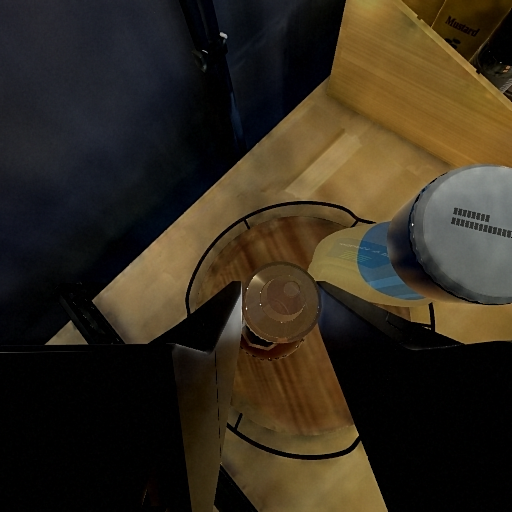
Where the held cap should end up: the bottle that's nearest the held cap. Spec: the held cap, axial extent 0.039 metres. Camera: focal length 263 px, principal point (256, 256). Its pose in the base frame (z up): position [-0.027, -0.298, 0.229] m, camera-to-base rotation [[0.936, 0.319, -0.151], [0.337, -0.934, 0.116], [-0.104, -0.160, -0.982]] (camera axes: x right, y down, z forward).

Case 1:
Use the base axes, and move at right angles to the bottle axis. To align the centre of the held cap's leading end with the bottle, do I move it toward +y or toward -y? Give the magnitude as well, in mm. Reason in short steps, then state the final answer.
Move to the right ≈ -7.2 mm, along [0.94, 0.34, 0.00]
Move toward the bottom of the picture ≈ 9.6 mm, along [0.34, -0.94, 0.00]
y: -7.2 × 0.34 + 9.6 × -0.94 = -11.5 mm
Answer: -y, 11.5 mm
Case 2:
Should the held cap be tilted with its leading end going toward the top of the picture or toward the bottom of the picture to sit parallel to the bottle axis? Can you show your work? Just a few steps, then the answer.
Leading end at (277, 305)
30 mm back along its center line: (287, 293)
If it were straight, that would be at (274, 307)
The difference has a component of 13.6 px toward the top of the picture
At about 3.23 px/mm, that's 13.6 / 3.23 = 4.2 mm
Its back end leans asin(4.2 / 30) = 8° that way, so its leading end points toward the bottom of the picture
Answer: Up
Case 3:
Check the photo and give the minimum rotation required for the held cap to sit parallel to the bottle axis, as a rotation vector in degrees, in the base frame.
[10, -4, 0]
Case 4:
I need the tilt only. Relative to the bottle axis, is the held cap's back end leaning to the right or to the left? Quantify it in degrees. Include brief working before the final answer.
Leading end at (277, 305)
30 mm back along its center line: (287, 293)
If it were straight, that would be at (274, 307)
The difference has a component of 12.8 px to the right
At about 3.2 px/mm, that's 12.8 / 3.2 = 4.0 mm
Its back end leans asin(4.0 / 30) = 8° that way, so its leading end points to the left
Answer: Right, 8°
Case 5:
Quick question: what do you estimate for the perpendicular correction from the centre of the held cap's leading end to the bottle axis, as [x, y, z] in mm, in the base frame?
[-3.5, -11.5, 0.0]
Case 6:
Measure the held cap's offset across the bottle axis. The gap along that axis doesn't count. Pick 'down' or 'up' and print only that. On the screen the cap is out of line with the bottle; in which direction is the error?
up
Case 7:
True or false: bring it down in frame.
True
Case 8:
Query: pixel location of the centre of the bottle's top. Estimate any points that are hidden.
(263, 324)
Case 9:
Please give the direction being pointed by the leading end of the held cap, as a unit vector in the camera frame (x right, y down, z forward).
[-0.03, 0.30, 0.95]
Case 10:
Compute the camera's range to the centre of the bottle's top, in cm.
13.4 cm
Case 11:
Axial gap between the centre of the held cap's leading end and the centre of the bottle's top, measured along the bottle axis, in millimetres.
Unclear when looking along the axis: probably 14 to 28 mm. A side view would help.
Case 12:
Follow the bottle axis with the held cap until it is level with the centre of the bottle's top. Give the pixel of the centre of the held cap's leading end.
(278, 304)
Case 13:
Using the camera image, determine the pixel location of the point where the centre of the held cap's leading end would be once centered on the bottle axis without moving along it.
(260, 328)
